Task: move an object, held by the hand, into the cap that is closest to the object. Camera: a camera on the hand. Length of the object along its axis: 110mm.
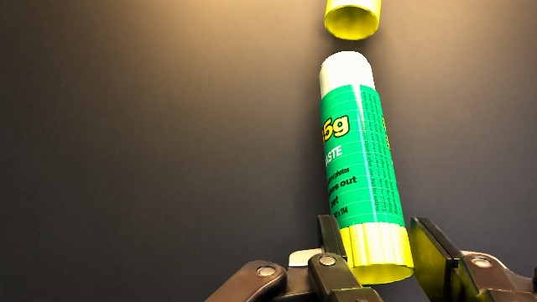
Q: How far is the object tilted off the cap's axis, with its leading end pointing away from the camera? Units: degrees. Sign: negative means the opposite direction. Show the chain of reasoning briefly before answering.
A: If it were straight, the object would be seen about 57° from end-on
It's seen about 48° from end-on
Its tail end leans 57 - 48 = 9° towards the camera, so its leading end points away from the camera
So: 9
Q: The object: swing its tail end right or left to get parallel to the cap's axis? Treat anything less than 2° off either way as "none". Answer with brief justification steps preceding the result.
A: Leading end at (344, 67)
50 mm back along its center line: (355, 146)
If it were straight, that would be at (331, 153)
The difference has a component of 22.7 px right
At about 2.12 px/mm, that's 22.7 / 2.12 = 10.7 mm
Its tail end leans asin(10.7 / 50) = 12° that way, so its leading end points left
So: Left
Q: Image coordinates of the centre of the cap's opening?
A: (350, 23)
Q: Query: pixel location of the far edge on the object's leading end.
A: (342, 82)
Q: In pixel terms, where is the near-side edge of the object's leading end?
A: (345, 50)
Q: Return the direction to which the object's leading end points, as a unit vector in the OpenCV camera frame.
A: [-0.01, -0.85, 0.53]
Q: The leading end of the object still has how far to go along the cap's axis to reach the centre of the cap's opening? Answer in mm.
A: 29.4 mm
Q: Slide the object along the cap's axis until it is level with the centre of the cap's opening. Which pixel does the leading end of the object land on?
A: (350, 22)
